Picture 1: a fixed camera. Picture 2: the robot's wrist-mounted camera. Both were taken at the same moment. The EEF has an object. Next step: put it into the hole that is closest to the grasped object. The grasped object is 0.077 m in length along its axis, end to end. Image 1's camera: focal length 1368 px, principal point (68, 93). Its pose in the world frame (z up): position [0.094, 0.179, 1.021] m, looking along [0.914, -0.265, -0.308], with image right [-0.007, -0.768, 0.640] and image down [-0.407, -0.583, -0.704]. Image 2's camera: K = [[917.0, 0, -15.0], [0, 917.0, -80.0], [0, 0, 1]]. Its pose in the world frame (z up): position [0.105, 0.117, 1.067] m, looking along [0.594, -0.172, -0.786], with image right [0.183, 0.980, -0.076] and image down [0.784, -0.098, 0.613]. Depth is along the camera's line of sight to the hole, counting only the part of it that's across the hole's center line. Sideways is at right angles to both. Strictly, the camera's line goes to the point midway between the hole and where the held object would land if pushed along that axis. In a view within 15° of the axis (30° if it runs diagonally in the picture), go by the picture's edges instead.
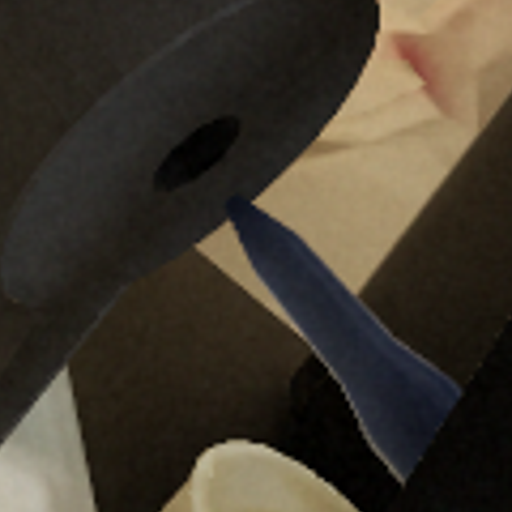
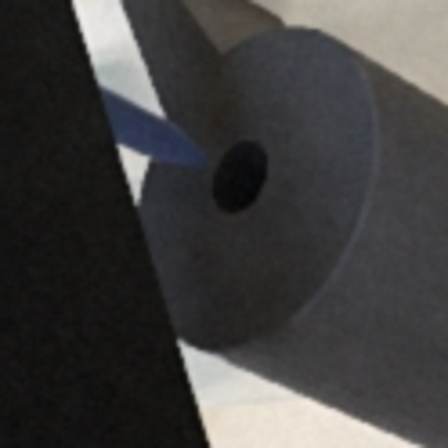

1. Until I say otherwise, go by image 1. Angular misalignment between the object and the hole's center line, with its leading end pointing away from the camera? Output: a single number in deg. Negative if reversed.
-2
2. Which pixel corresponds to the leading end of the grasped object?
(231, 200)
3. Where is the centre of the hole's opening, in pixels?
(197, 154)
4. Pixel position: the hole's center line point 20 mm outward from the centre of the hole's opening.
(320, 302)
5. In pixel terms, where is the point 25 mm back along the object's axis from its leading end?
(393, 392)
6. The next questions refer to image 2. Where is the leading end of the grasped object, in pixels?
(203, 161)
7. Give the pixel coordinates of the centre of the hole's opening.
(239, 176)
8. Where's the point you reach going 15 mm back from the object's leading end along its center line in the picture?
(121, 121)
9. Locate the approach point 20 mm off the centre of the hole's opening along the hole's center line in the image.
(133, 121)
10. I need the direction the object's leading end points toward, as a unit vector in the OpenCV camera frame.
[0.85, 0.45, 0.27]
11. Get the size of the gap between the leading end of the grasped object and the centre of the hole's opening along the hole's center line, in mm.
5.7 mm
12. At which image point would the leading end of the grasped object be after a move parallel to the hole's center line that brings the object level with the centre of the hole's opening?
(232, 176)
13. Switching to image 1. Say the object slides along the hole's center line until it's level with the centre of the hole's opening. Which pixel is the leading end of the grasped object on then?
(198, 160)
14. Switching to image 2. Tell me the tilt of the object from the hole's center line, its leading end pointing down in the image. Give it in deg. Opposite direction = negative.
-1
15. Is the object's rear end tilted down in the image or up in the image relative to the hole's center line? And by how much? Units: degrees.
Down, 1°
